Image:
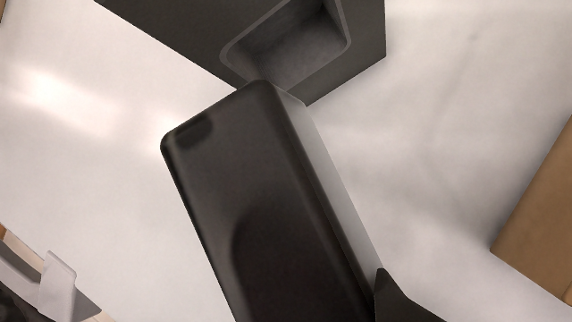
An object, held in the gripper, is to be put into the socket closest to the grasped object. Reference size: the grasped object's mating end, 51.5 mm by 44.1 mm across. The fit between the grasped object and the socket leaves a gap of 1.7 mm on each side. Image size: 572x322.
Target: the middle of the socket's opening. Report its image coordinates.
(294, 50)
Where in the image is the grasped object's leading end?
(237, 114)
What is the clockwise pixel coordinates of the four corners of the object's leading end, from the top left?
(153, 137), (257, 71), (298, 97), (226, 139)
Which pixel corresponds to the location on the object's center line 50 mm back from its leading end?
(294, 234)
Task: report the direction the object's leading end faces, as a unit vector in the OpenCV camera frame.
[-0.43, -0.90, 0.07]
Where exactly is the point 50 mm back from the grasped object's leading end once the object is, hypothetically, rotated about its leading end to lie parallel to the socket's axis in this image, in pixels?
(295, 236)
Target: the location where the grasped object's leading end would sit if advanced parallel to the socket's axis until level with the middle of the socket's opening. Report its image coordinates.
(214, 66)
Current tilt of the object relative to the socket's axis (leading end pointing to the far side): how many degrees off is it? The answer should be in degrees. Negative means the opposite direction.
-10
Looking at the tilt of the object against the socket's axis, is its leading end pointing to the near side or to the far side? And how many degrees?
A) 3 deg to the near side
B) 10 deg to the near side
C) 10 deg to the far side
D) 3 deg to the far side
B
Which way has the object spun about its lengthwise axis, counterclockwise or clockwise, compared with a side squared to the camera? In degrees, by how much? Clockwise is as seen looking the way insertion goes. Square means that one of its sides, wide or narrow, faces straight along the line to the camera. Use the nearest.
Counterclockwise, 21 deg
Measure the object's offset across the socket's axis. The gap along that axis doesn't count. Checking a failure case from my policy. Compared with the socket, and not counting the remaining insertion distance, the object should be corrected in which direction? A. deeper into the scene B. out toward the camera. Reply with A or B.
A
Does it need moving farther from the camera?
Yes.
